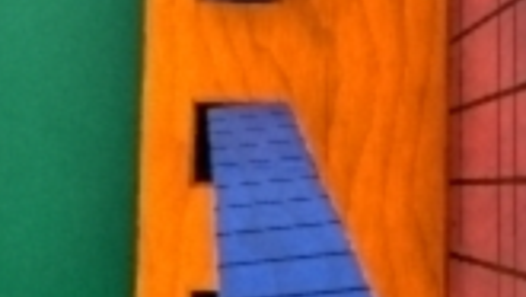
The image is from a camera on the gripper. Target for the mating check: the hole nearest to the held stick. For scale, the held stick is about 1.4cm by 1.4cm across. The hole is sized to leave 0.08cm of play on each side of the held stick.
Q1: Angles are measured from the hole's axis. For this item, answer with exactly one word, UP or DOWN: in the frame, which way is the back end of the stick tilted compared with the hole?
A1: DOWN
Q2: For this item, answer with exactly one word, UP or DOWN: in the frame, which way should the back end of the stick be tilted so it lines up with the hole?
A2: UP
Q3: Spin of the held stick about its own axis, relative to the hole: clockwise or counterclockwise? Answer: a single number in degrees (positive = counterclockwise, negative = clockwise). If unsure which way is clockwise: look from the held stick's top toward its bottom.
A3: 7
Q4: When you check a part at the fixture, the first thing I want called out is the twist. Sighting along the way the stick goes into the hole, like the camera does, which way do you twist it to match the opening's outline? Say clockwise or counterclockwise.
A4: clockwise
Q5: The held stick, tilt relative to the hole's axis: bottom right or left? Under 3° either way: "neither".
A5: neither
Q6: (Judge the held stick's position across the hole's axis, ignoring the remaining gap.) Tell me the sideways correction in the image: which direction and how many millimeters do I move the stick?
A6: Left, 3 mm
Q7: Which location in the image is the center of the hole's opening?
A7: (234, 142)
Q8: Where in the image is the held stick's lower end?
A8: (252, 144)
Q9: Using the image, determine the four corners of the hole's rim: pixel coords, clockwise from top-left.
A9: (193, 99), (277, 101), (275, 186), (191, 184)
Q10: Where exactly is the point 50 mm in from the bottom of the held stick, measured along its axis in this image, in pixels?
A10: (265, 202)
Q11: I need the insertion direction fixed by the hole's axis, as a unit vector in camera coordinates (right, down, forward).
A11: [-0.03, 0.15, 0.99]
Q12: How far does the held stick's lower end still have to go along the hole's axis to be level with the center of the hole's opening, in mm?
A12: Hard to tell when looking along the axis: about 12 to 43 mm. A side view would settle it.
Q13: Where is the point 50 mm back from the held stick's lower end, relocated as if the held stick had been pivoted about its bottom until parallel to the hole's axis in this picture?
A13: (257, 134)
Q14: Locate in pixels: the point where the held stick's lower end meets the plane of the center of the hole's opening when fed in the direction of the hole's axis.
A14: (249, 149)
